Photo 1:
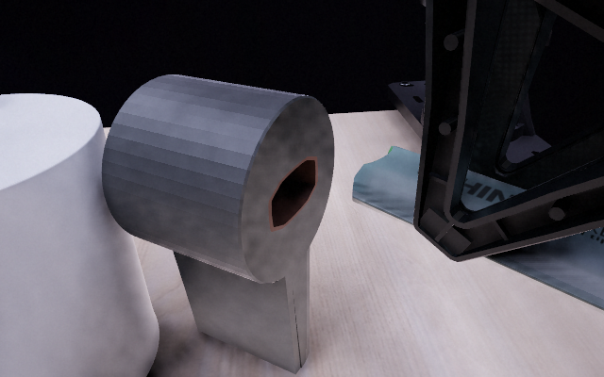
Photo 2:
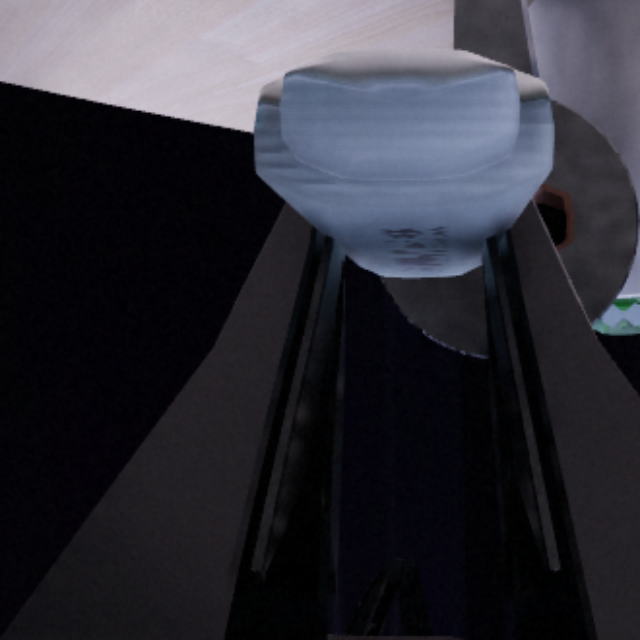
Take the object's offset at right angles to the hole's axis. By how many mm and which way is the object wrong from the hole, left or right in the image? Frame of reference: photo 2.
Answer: 12 mm left
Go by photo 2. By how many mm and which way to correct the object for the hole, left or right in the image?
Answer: 12 mm right
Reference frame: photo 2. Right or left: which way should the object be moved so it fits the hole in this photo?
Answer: right
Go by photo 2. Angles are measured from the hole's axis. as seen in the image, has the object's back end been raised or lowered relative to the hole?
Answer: it's been raised.
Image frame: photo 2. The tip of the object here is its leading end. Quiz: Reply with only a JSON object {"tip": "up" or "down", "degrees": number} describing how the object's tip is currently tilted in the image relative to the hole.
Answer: {"tip": "down", "degrees": 2}
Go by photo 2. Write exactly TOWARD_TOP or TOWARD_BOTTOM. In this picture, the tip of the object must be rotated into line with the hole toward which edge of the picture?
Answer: TOWARD_TOP
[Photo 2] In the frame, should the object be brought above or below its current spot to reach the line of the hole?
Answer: Above
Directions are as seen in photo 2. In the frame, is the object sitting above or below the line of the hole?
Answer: Below
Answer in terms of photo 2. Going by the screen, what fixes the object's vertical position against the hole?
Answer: Bring it higher
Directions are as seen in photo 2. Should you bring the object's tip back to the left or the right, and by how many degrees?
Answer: The right, 12°
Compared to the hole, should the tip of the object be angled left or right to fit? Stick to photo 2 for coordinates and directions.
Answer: Right.
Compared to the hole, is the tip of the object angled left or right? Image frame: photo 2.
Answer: Left.
